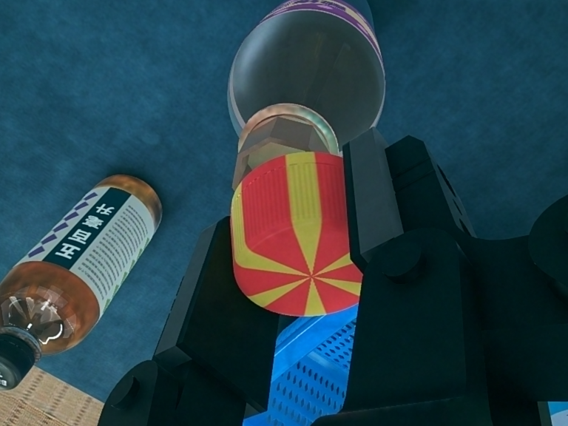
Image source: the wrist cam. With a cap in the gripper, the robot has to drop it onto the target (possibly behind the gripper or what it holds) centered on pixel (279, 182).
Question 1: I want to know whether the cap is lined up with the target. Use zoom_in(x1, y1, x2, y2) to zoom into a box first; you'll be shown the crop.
zoom_in(140, 30, 440, 330)
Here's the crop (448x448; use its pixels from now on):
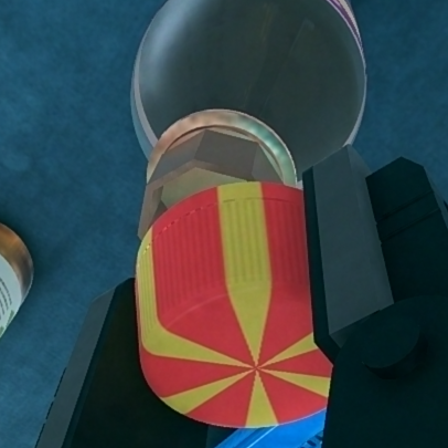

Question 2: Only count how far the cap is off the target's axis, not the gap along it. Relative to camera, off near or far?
Near

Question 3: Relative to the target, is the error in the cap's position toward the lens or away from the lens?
Toward the lens

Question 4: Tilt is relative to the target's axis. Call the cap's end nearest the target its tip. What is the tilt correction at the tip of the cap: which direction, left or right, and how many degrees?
Right, 12°

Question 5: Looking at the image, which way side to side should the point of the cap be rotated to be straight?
Right

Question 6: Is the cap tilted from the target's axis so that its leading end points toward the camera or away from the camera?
toward

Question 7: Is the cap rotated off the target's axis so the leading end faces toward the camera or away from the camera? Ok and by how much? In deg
toward, 11°

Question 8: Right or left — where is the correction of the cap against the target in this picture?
Left

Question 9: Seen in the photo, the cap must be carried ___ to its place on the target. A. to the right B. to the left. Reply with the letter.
B
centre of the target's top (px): (207, 227)
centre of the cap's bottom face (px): (246, 269)
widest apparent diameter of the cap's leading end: 220 px
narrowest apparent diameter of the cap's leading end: 159 px
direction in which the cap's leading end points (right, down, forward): [-0.04, -0.70, 0.72]

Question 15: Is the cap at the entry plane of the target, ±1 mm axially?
no
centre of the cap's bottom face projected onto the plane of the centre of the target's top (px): (259, 198)
